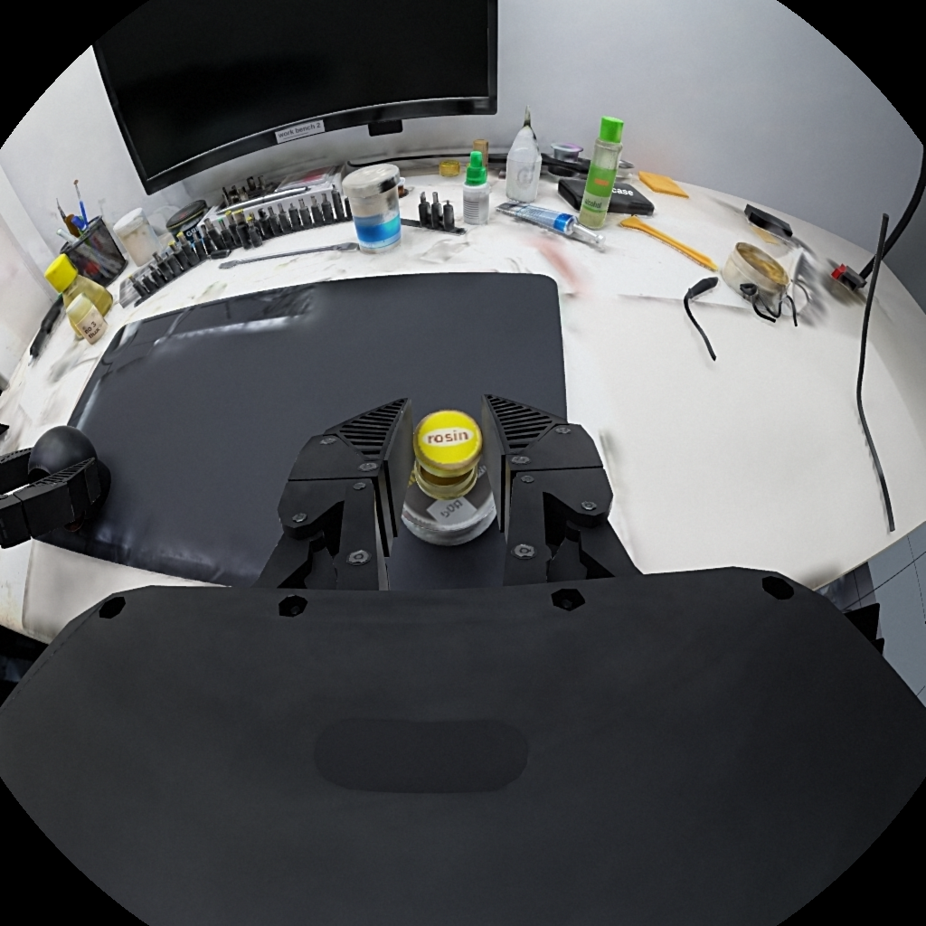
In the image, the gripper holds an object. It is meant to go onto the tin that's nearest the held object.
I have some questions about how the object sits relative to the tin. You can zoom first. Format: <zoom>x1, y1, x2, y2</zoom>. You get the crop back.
<zoom>400, 400, 520, 520</zoom>
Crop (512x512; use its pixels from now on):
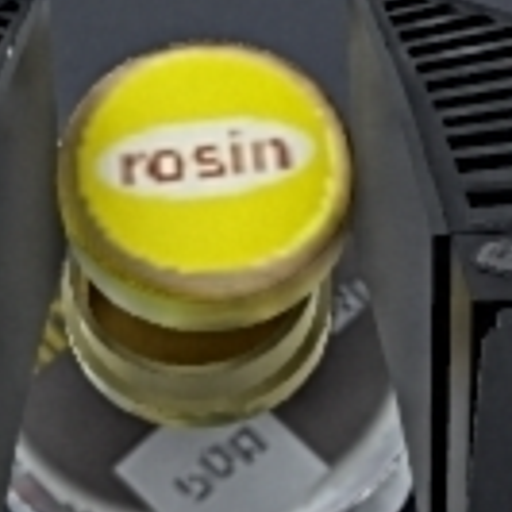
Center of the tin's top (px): (192, 261)
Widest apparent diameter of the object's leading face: 289 px
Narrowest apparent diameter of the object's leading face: 252 px
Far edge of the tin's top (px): (179, 154)
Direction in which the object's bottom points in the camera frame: [0.00, 0.44, 0.90]
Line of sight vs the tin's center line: 27°
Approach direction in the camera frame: [0.02, 0.45, 0.89]
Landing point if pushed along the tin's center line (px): (212, 238)
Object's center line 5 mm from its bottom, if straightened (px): (205, 174)
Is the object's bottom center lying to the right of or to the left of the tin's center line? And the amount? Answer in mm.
2.4 mm right
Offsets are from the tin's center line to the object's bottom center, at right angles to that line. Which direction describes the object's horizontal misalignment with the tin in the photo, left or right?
Right
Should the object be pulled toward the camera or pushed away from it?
pulled
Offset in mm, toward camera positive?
-2.5 mm
